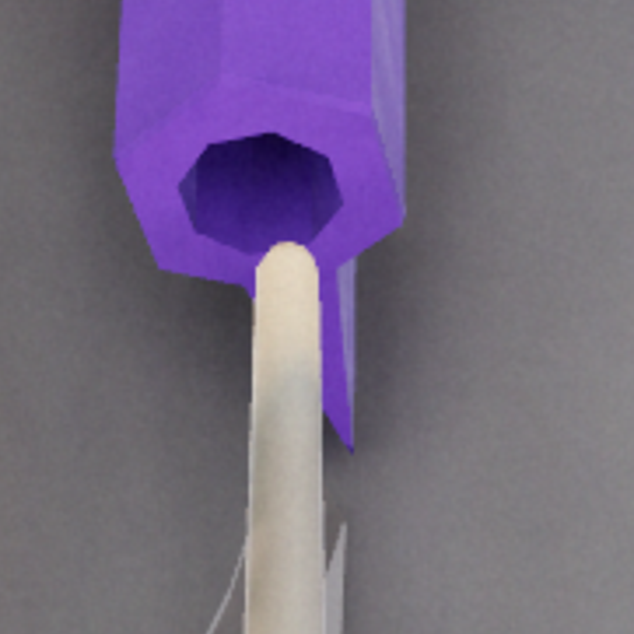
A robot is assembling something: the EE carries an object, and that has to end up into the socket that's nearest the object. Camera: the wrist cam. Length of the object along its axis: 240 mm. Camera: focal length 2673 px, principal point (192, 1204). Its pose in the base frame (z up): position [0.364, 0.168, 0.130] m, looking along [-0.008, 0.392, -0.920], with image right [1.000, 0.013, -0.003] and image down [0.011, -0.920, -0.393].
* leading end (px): (287, 255)
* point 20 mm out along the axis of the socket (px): (252, 504)
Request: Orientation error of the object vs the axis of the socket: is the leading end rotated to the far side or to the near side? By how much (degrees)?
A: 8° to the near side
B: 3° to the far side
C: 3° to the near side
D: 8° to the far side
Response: C
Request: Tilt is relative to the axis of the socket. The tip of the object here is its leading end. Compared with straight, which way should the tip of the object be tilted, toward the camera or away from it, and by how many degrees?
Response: Away from the camera, 3°
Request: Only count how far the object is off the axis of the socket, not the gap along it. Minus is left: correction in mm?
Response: -1.5 mm
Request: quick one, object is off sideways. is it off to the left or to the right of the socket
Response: to the right
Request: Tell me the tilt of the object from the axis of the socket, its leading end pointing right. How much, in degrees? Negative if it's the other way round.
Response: -1
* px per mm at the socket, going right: 19.0
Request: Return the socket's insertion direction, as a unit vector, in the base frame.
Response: [0.02, 1.00, 0.00]
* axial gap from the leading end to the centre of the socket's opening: 5.9 mm
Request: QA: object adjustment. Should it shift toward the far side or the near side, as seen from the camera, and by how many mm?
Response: Far side, 2.0 mm
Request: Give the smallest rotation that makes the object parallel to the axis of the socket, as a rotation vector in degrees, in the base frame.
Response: [-3, 0, -1]
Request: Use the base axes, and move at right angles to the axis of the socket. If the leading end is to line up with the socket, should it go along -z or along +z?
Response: -z
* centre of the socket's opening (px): (260, 195)
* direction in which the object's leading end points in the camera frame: [0.02, -0.94, 0.35]
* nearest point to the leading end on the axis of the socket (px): (258, 282)
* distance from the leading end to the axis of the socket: 2.5 mm
